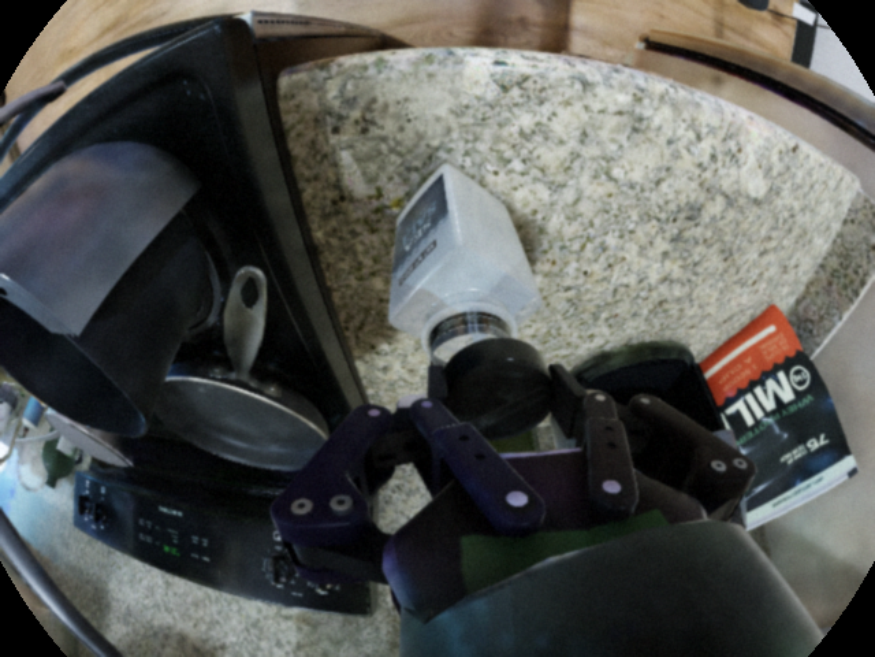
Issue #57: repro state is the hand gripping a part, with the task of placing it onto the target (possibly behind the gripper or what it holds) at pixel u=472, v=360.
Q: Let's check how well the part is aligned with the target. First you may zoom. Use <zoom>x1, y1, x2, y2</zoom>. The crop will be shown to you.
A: <zoom>410, 250, 610, 450</zoom>
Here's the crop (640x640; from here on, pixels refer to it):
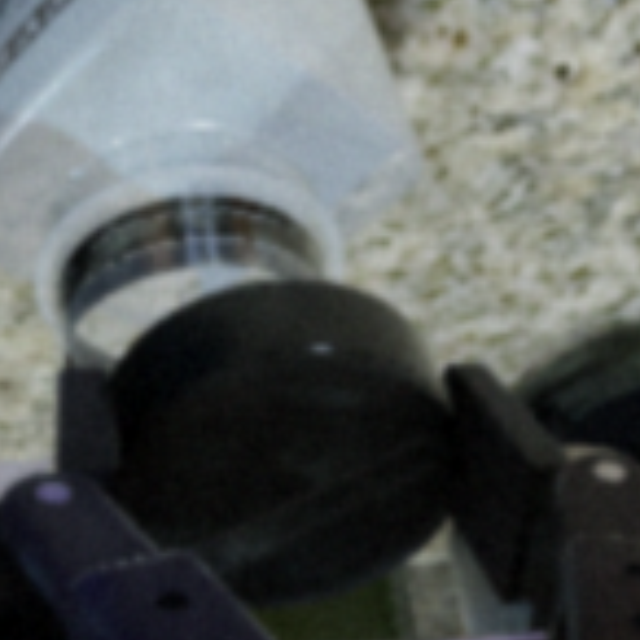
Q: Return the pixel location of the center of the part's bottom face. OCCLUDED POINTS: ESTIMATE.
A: (271, 413)
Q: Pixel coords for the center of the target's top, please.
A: (200, 353)
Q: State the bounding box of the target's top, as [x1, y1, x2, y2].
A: [55, 258, 341, 430]
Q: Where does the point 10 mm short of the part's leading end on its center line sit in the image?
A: (279, 458)
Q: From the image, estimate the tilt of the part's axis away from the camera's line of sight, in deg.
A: 45
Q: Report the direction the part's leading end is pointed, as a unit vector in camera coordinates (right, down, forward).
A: [-0.01, -0.58, 0.82]
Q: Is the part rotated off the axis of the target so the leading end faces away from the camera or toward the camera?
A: away
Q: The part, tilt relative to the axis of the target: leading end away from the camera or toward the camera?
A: away
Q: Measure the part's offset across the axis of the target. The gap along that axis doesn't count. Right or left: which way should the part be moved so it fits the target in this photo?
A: left
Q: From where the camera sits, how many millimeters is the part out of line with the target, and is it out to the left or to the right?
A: 10 mm, to the right
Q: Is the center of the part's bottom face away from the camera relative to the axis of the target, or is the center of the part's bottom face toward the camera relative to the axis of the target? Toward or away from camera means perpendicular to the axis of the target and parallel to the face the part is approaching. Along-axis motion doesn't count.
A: toward
